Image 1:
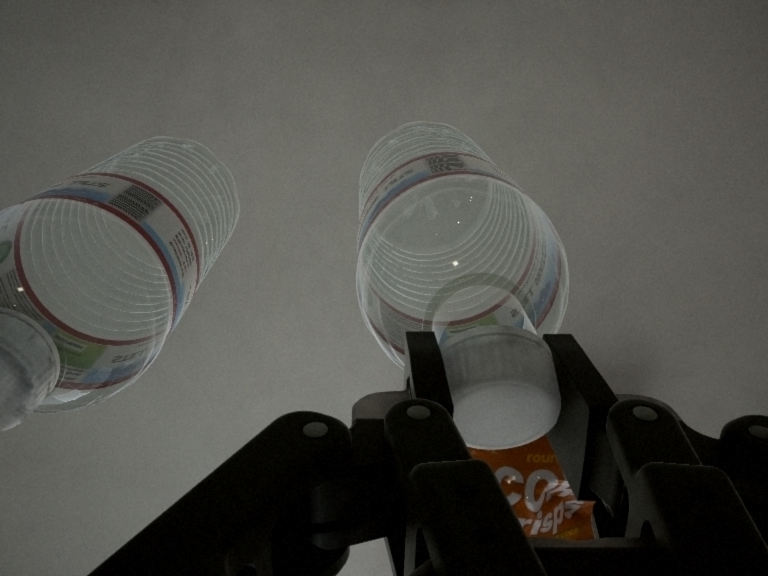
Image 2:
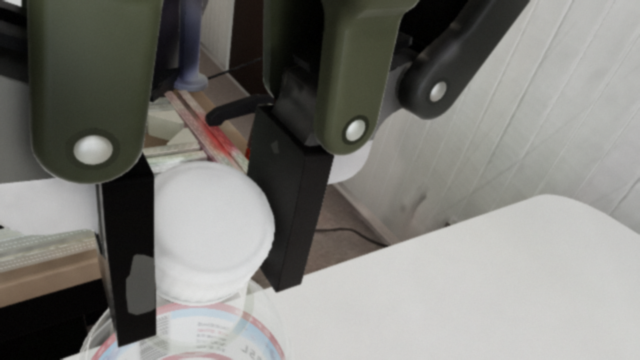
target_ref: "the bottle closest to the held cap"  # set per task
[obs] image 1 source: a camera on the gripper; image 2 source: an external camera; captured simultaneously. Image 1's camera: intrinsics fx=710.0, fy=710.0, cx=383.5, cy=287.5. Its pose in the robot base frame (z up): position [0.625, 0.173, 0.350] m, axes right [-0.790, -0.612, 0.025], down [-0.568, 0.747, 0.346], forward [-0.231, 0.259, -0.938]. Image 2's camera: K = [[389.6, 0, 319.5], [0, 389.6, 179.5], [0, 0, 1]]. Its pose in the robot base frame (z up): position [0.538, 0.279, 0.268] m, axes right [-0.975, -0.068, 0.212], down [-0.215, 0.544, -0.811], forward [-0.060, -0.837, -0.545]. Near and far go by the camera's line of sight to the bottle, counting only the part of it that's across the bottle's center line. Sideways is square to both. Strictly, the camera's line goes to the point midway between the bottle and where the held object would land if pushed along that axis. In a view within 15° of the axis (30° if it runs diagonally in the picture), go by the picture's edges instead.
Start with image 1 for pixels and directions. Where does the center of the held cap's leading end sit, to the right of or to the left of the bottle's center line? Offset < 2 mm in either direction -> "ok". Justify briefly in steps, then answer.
Leading end at [491, 365], bottle at [479, 328]
Gap along the axis ≈ 20.7 mm
Pushed straight on, it lands at [477, 329]
Its miss has a component of 2.3 px to the left
Scale that way ≈ 3.88 px/mm
Offset = 2.3 / 3.88 = 0.6 mm
Answer: ok
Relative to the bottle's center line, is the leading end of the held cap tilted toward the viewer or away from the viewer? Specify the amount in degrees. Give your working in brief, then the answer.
Leading end at [491, 365]
10 mm back along its center line: [496, 401]
If it were straight, that would be at [498, 386]
The difference has a component of 15.2 px away from the viewer
At about 3.98 px/mm, that's 15.2 / 3.98 = 3.8 mm
Its rear end leans asin(3.8 / 10) = 22° that way, so its leading end points toward the viewer
Answer: Toward, 22 degrees
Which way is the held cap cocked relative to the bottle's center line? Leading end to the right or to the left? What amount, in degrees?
Right, 10 degrees
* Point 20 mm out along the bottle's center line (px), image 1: [492, 362]
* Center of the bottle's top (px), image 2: [196, 299]
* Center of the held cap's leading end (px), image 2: [198, 243]
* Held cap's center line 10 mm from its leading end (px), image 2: [206, 225]
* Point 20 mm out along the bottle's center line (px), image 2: [200, 243]
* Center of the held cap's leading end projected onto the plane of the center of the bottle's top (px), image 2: [195, 301]
